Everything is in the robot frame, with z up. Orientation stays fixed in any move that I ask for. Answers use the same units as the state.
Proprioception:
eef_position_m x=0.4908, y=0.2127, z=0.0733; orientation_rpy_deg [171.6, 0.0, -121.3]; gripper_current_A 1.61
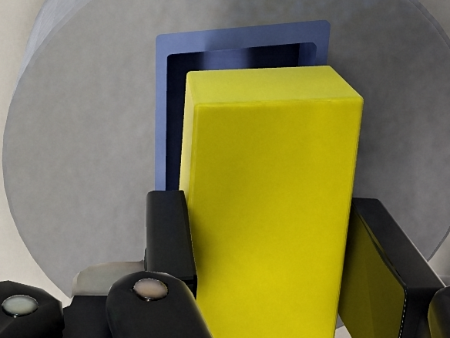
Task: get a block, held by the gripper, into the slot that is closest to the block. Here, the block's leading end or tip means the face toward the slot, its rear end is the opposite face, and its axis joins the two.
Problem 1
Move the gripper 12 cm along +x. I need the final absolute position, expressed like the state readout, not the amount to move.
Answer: x=0.6108, y=0.2127, z=0.0733
